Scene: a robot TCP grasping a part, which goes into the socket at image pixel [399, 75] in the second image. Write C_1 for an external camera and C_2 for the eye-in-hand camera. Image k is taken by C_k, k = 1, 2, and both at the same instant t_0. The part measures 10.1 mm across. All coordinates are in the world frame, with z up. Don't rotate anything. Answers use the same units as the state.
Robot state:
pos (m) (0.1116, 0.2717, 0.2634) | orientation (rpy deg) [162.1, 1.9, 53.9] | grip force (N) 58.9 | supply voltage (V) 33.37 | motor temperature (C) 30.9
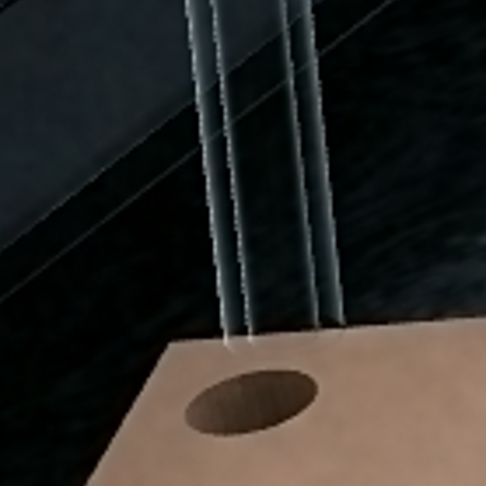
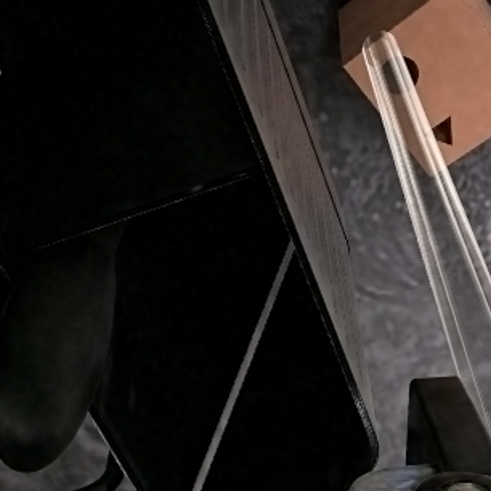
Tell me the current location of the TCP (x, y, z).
(0.1116, 0.2717, 0.2634)
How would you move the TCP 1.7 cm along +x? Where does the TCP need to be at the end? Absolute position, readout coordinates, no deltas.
(0.1286, 0.2717, 0.2634)
